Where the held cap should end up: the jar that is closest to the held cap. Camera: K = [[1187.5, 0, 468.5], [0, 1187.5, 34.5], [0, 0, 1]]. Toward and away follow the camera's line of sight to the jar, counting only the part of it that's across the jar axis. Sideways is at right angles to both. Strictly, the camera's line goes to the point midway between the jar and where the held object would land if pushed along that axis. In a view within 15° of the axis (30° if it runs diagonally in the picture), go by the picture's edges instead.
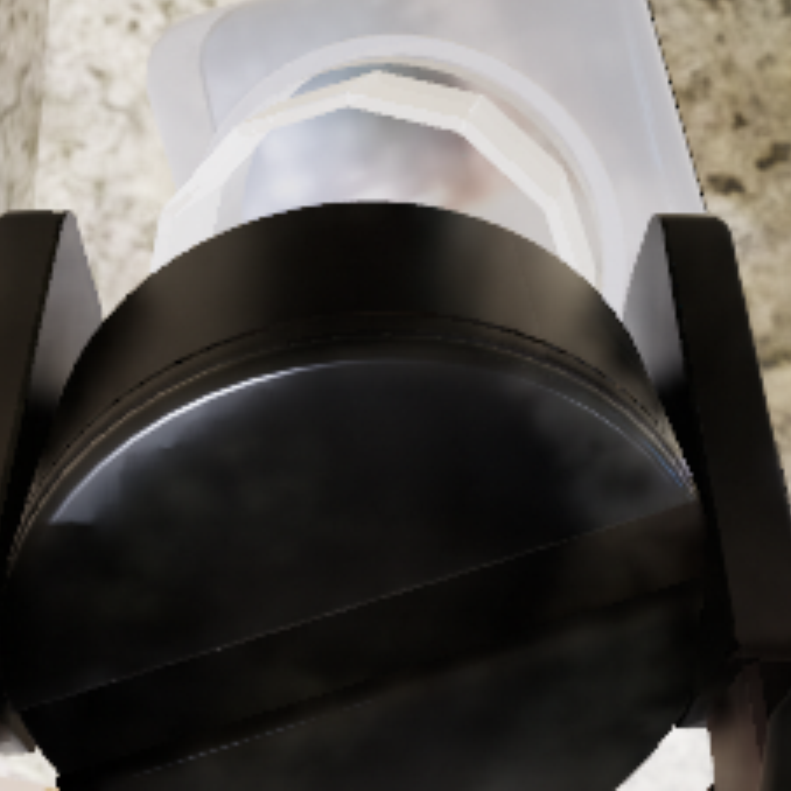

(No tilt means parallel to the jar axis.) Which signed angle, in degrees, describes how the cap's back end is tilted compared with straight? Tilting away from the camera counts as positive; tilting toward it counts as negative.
+7°
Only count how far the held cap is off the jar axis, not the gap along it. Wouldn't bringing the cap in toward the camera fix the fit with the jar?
Yes
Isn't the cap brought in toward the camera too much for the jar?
No
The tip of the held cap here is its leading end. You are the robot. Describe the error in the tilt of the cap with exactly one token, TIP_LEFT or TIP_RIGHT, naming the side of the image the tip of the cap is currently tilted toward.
TIP_LEFT
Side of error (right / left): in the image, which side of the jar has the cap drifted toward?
Right
